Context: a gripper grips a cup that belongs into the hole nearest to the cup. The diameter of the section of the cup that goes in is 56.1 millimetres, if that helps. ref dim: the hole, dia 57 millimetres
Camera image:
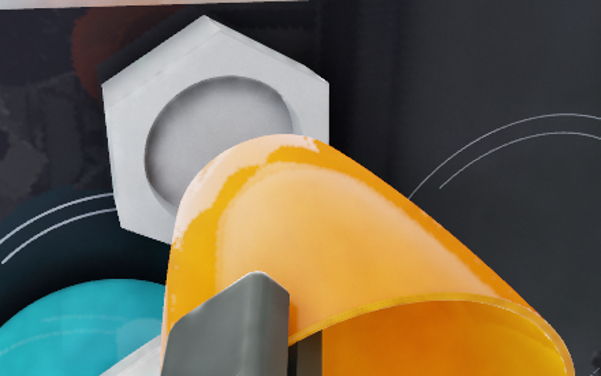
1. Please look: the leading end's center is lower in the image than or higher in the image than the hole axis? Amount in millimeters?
7.0 mm higher

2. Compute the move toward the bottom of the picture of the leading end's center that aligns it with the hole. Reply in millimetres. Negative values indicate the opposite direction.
7.0

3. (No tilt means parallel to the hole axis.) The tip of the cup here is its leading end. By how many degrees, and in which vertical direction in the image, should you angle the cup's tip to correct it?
10° down

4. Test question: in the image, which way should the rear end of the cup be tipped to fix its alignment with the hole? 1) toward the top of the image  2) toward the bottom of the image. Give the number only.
1

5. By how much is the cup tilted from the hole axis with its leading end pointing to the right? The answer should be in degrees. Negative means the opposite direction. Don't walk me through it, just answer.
1
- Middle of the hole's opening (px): (226, 155)
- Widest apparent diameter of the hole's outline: 164 px
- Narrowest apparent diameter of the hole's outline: 149 px
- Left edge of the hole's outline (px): (144, 164)
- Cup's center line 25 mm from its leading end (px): (296, 275)
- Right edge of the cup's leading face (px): (359, 205)
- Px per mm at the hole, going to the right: 2.8
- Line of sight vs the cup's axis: 38 degrees
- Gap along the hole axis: 65.3 mm
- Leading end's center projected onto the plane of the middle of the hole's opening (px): (217, 137)
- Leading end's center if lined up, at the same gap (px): (281, 238)
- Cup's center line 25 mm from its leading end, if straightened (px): (300, 260)
